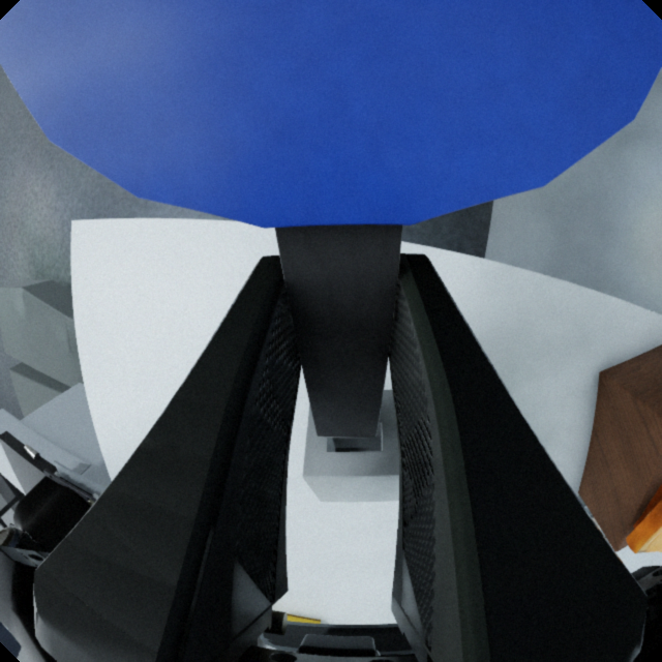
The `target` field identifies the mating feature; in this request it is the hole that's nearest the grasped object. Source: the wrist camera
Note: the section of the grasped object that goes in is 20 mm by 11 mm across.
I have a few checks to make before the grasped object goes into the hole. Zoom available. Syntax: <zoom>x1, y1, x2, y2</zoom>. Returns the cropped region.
<zoom>210, 290, 430, 510</zoom>
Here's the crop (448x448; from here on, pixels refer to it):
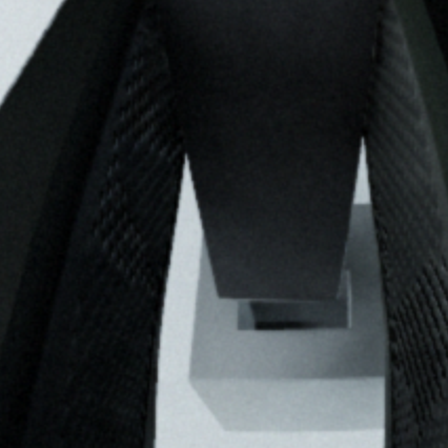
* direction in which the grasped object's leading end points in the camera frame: [0.06, 0.68, 0.73]

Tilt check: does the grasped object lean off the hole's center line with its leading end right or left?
left

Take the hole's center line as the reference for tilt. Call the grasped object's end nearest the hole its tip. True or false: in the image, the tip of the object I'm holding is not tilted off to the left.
False
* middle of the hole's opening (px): (294, 300)
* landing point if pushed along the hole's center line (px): (281, 302)

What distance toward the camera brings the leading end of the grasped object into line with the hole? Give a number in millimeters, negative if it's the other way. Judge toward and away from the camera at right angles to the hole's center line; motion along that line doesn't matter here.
0.0

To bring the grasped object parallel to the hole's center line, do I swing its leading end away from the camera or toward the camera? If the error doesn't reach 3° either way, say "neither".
neither
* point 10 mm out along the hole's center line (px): (290, 277)

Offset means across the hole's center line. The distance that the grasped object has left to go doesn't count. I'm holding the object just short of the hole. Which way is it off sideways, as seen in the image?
Left.
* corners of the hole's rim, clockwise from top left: (240, 273), (349, 269), (351, 327), (236, 330)
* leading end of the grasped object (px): (279, 289)
